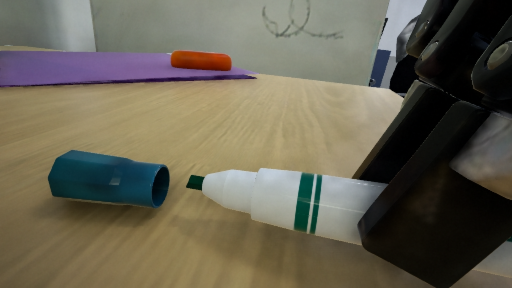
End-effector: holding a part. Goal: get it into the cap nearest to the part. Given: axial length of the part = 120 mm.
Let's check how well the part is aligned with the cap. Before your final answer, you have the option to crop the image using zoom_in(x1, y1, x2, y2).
zoom_in(120, 100, 270, 250)
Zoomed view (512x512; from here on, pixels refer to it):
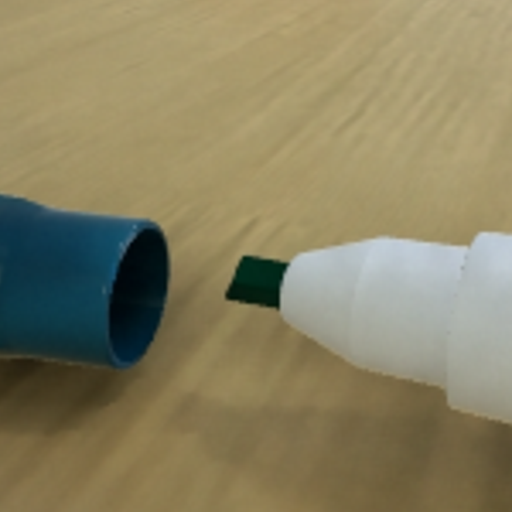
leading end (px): (224, 279)
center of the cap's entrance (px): (140, 294)
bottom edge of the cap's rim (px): (127, 362)
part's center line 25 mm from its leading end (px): (475, 324)
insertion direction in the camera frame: [-0.99, -0.11, 0.07]
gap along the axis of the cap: 8.4 mm
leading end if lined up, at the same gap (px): (223, 304)
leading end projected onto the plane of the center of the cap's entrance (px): (139, 269)
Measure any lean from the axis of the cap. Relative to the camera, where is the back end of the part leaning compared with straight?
Toward the camera
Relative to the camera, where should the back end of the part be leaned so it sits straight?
Away from the camera
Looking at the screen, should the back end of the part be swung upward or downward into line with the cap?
upward
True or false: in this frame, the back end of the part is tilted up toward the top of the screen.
False
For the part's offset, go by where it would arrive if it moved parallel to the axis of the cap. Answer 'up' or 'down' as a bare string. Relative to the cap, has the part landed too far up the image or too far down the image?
up
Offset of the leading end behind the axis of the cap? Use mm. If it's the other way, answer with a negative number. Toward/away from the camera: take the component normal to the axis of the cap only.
-1.1
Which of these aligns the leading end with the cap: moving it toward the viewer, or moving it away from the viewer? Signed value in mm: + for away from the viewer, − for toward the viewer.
+1.1
